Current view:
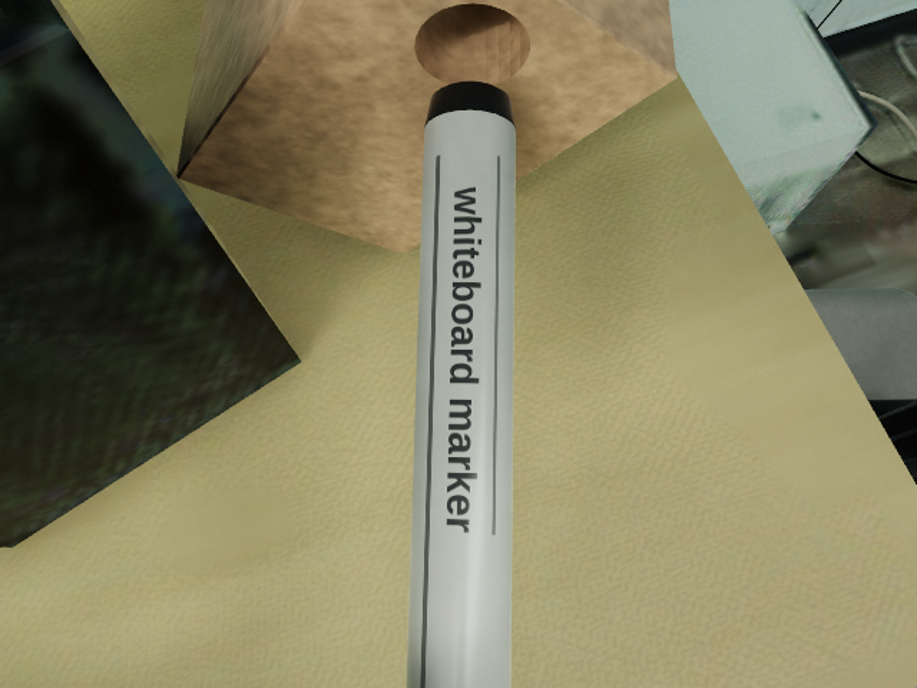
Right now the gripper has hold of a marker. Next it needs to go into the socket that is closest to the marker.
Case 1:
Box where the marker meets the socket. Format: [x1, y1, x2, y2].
[190, 0, 690, 500]
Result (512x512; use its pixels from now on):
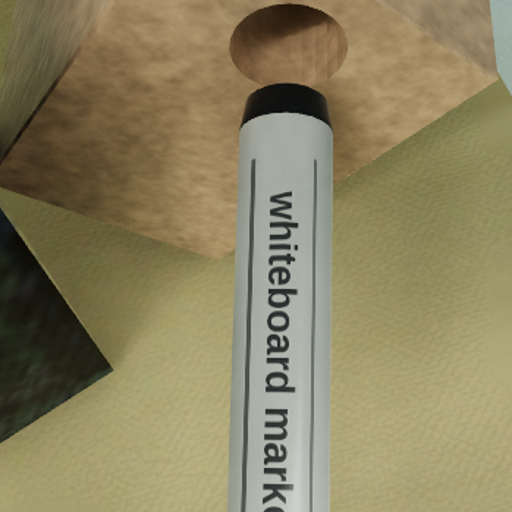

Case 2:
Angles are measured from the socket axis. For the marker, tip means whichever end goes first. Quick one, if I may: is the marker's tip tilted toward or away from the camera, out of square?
Toward

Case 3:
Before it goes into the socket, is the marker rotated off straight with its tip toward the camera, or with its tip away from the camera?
It's rotated with its tip toward the camera.

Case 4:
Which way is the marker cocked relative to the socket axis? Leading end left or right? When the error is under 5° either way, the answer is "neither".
neither

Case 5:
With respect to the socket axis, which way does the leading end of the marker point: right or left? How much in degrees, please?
Right, 1°

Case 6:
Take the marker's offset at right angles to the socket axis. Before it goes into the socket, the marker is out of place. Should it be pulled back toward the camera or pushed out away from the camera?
Pulled back

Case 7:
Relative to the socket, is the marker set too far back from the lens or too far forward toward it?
Too far back from the lens, 1.8 mm.
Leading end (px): (286, 101)
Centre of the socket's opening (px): (288, 50)
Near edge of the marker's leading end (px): (286, 77)
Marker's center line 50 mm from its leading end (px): (280, 385)
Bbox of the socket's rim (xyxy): [229, 3, 347, 89]
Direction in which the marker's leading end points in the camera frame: [0.02, -0.98, 0.18]
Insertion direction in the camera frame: [0.01, -0.94, 0.33]
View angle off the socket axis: 48°
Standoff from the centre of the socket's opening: 9.4 mm
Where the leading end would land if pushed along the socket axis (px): (287, 57)
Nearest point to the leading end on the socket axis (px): (288, 94)
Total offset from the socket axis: 1.8 mm
